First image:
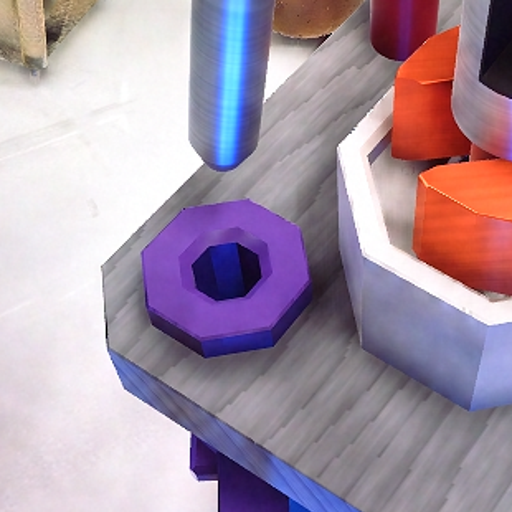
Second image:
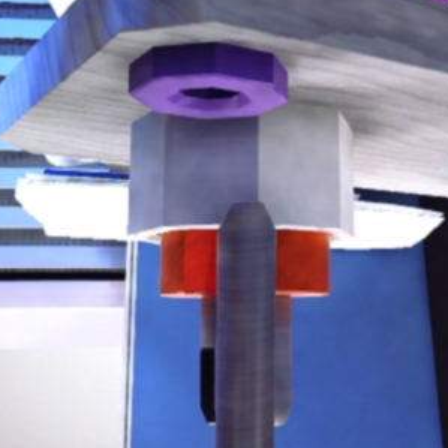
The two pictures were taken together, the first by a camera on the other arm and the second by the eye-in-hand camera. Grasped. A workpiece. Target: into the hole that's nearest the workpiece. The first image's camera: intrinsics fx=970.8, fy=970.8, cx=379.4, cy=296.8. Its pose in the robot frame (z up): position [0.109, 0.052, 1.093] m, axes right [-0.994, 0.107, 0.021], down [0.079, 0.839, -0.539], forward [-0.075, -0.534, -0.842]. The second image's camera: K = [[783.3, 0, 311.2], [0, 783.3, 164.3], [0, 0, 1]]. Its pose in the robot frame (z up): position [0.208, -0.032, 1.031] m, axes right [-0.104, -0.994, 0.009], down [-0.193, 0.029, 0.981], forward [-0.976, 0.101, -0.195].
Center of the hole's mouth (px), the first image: (225, 265)
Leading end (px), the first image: (221, 157)
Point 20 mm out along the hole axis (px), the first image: (200, 143)
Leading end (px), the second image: (247, 201)
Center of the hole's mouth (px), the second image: (209, 99)
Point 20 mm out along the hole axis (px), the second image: (206, 263)
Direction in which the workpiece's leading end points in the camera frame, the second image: [0.01, -1.00, 0.03]
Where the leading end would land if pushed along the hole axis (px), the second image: (248, 100)
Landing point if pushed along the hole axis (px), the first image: (234, 230)

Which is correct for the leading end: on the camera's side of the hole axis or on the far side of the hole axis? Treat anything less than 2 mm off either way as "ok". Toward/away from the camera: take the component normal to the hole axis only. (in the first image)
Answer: Far side

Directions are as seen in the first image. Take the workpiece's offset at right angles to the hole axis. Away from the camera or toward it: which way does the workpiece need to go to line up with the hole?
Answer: toward

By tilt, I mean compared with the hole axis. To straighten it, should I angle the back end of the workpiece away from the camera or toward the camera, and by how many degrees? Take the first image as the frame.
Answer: Away from the camera, 3 degrees

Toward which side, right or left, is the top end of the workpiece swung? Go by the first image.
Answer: right

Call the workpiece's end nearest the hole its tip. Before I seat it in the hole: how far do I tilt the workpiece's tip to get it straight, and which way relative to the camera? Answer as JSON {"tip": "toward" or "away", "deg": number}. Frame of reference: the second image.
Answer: {"tip": "away", "deg": 9}
